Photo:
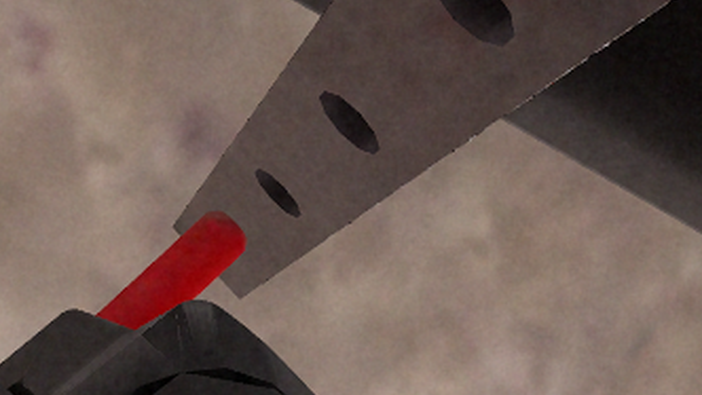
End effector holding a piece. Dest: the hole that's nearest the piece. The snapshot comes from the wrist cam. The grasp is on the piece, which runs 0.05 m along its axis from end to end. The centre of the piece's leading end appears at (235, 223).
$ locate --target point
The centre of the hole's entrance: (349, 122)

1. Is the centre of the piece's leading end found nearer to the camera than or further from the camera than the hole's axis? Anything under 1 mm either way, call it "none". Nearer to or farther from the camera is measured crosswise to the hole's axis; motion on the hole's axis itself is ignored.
Further

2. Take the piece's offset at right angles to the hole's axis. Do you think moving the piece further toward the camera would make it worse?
No

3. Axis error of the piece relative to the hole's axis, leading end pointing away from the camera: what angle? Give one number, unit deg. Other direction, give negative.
+1

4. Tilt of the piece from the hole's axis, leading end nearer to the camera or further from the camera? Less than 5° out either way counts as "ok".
ok

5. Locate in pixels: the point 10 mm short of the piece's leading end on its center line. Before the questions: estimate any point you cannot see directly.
(170, 283)

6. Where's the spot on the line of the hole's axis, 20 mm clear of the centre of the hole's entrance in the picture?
(219, 242)

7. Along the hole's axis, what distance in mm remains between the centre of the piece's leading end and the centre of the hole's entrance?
16.7 mm

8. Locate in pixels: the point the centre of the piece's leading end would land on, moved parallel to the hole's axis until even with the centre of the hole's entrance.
(342, 124)
